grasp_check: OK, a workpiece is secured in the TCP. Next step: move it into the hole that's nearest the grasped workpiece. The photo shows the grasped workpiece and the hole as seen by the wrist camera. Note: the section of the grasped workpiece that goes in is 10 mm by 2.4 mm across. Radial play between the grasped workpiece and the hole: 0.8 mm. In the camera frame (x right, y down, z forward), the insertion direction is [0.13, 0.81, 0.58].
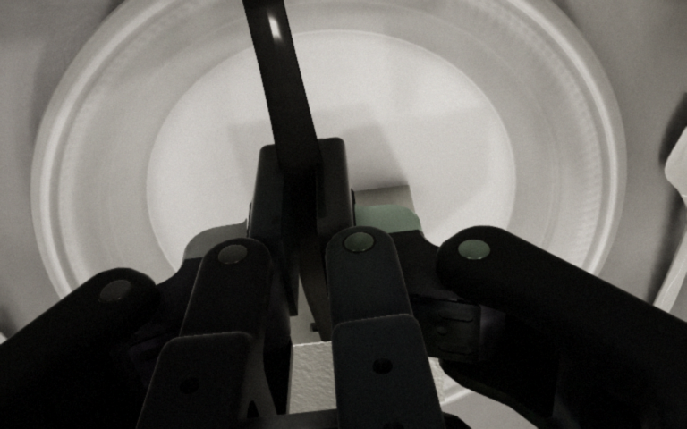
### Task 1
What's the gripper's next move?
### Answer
Swing the workpiece's rear end 8° further from the camera, pivoting on its leading end. Roll it 7° clockwise, as seen from its rear end. Move the workpiece 1.1 mm to the left and 8.2 mm further from the camera. Then slide it straight in.
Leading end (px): [334, 339]
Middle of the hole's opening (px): [328, 325]
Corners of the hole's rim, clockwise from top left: [309, 323], [346, 318], [347, 328], [309, 332]
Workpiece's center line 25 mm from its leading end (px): [322, 285]
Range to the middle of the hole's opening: 18.2 cm
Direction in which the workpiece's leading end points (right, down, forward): [0.12, 0.72, 0.69]
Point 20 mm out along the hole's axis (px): [318, 277]
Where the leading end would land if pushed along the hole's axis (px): [335, 344]
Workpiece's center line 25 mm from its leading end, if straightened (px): [322, 275]
